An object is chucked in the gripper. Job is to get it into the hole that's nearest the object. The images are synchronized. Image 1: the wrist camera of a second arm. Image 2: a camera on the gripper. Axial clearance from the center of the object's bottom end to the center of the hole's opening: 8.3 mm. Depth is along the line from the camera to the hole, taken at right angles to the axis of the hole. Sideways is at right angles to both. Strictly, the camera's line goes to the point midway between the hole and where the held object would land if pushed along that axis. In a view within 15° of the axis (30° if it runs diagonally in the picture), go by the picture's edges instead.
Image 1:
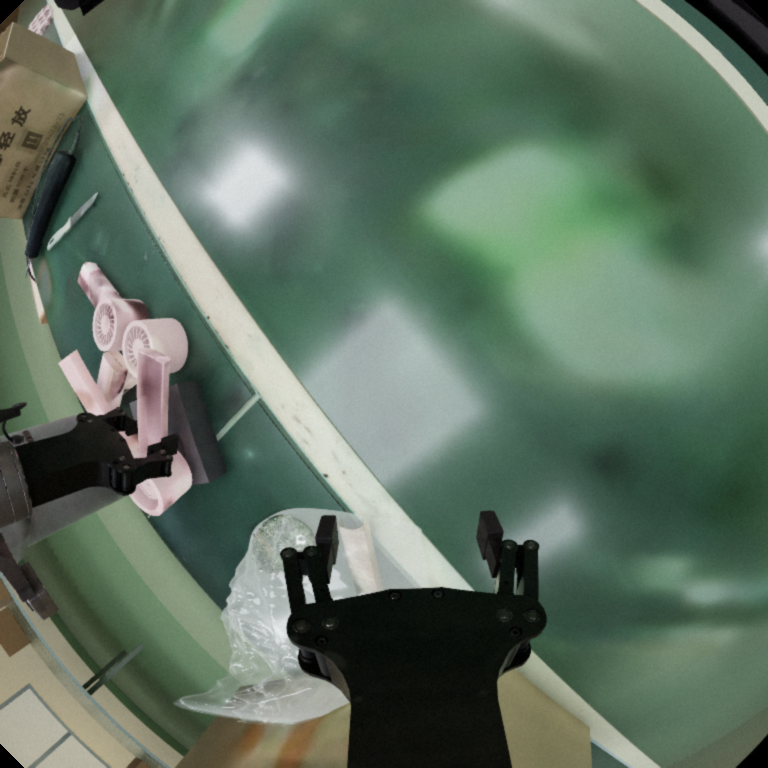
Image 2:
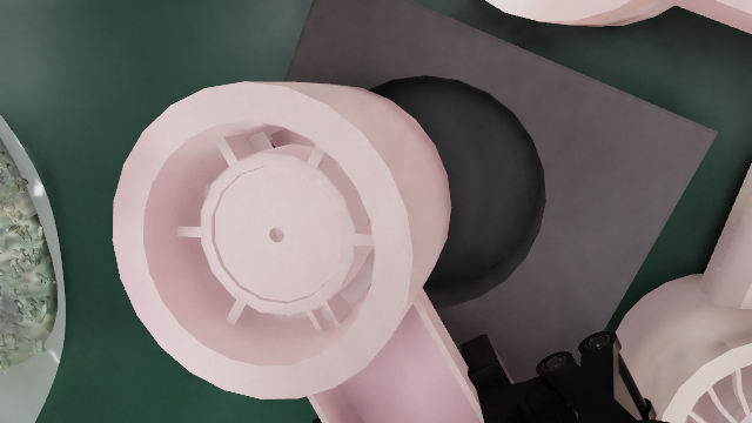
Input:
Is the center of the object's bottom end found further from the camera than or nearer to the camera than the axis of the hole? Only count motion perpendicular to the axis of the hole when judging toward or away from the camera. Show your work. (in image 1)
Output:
Image 1: leading end at (170, 467), hole at (165, 447)
Image 2: leading end at (334, 203), hole at (423, 197)
Let g be the gap along the axis, d the offset away from image 1's camera, and s the offset downward in image 1
s ≈ 21.5 mm
In image 1 it looks 2.6 mm out along the axis: 0.79 g + 0.61 d - 0.02 s = 2.6
In image 2 it looks 5.6 mm out along the axis: 0.25 g - 0.96 d - 0.09 s = 5.6
Solving: g = 8.2 mm, d = -5.7 mm
Answer: nearer
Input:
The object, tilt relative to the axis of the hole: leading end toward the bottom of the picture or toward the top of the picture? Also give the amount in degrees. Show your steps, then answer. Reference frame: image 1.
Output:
Leading end at (170, 467)
30 mm back along its center line: (152, 481)
If it were straight, that would be at (151, 476)
The difference has a component of 4.8 px toward the bottom of the picture
At about 1.0 px/mm, that's 4.8 / 1.0 = 4.8 mm
Its back end leans asin(4.8 / 30) = 9° that way, so its leading end points toward the top of the picture
Answer: 9° up
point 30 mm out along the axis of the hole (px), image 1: (145, 455)
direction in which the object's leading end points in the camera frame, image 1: [0.21, -0.31, 0.93]
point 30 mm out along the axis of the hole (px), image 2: (416, 231)
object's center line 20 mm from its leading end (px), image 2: (306, 218)
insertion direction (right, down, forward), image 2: [0.12, -0.27, 0.96]
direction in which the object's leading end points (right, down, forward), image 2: [0.26, -0.18, 0.95]
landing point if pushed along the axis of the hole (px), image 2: (340, 195)
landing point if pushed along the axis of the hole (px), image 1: (176, 464)
